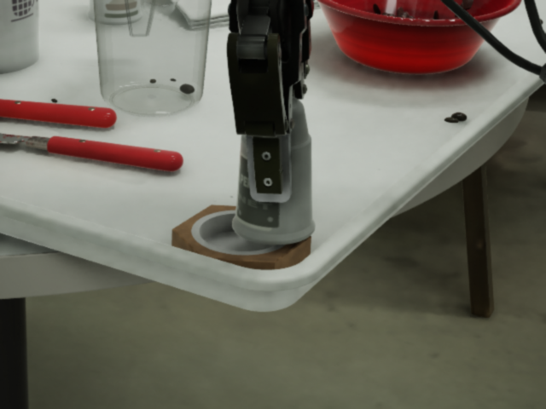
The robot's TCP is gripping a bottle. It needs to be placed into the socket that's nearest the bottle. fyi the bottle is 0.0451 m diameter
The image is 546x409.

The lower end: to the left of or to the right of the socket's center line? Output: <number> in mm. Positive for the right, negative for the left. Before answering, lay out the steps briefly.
Lower end at [273, 227], socket at [241, 231]
Gap along the axis ≈ 3.0 mm
Pushed straight in, it lands at [273, 232]
Its miss has a component of 31.7 px to the right
Scale that way ≈ 1.84 px/mm
Offset = 31.7 / 1.84 = 17.2 mm
Answer: 17.2
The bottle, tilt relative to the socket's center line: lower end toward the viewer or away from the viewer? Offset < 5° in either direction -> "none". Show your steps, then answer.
If it were straight, the bottle would be seen about 64° from end-on
It's seen about 65° from end-on
Its top leans 65 - 64 = 1° away from the viewer, so its lower end points toward the viewer
Answer: none
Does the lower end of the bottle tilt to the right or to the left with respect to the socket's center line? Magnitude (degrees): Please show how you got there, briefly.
Lower end at [273, 227]
10 mm back along its center line: [274, 210]
If it were straight, that would be at [274, 210]
The difference has a component of 0.3 px to the left
At about 1.85 px/mm, that's 0.3 / 1.85 = 0.2 mm
Its top leans asin(0.2 / 10) = 1° that way, so its lower end points to the right
Answer: 1° right
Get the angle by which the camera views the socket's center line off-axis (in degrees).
63
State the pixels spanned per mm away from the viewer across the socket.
0.8
